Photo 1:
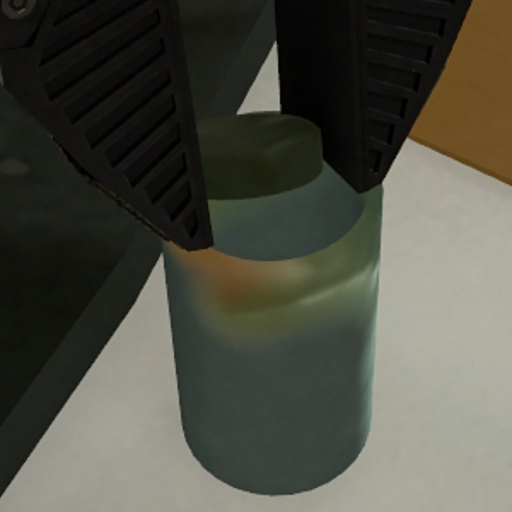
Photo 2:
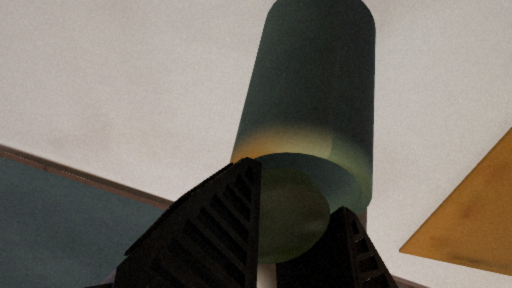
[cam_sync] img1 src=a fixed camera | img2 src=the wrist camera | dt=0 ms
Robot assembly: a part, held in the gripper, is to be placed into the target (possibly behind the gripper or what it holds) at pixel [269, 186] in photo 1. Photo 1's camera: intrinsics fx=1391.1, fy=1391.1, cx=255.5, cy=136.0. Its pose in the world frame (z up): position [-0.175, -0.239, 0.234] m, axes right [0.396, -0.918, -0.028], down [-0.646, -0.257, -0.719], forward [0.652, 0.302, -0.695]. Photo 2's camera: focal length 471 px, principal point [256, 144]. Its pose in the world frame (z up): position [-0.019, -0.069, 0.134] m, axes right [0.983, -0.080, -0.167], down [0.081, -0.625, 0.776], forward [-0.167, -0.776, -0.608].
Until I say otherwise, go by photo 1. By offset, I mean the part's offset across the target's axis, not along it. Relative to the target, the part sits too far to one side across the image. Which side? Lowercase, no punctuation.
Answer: left
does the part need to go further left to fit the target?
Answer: no
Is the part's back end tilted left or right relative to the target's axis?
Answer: Left
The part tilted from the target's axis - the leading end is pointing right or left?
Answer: Right
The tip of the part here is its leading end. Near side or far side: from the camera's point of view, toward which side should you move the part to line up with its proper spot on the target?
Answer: Far side
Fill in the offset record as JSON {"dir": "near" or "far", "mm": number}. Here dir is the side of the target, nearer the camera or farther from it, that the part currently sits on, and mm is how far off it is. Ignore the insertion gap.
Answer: {"dir": "near", "mm": 4.1}
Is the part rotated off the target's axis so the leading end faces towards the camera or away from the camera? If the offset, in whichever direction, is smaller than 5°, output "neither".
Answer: Towards
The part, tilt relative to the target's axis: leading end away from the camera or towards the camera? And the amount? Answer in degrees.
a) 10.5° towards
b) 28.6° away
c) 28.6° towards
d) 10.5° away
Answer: c
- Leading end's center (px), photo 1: [243, 175]
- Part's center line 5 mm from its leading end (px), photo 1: [240, 145]
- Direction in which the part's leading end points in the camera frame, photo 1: [0.09, 0.96, 0.27]
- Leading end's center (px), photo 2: [272, 208]
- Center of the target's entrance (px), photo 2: [297, 191]
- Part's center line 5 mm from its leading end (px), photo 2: [277, 222]
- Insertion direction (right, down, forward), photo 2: [0.17, -0.78, 0.61]
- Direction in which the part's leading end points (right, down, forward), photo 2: [-0.24, -0.56, 0.79]
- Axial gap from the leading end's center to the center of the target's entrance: 7.2 mm
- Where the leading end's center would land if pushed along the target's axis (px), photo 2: [276, 184]
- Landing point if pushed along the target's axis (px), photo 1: [245, 205]
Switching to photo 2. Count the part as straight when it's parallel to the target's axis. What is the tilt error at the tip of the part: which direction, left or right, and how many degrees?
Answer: Left, 22.4°
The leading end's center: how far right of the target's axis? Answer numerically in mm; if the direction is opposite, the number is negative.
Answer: -5.7
